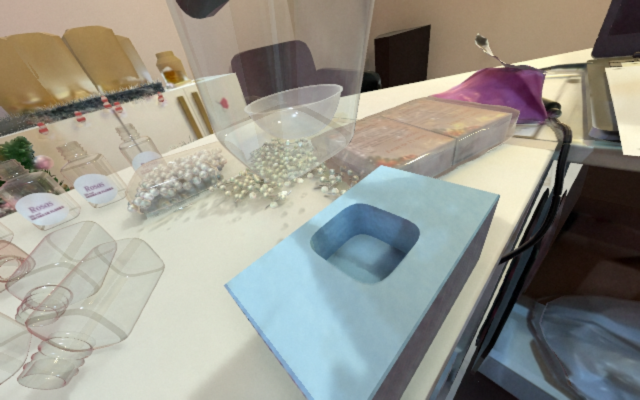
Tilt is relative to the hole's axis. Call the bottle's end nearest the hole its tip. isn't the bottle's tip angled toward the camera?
no

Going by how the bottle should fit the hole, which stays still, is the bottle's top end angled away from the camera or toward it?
The top end is angled 15 degrees toward the camera.

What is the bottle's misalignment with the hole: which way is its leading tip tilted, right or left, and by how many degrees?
Left, 10 degrees

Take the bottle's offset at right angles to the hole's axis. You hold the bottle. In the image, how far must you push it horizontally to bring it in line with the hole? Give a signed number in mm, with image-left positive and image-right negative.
-17.4 mm

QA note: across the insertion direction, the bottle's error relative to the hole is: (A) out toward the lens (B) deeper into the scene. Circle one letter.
B
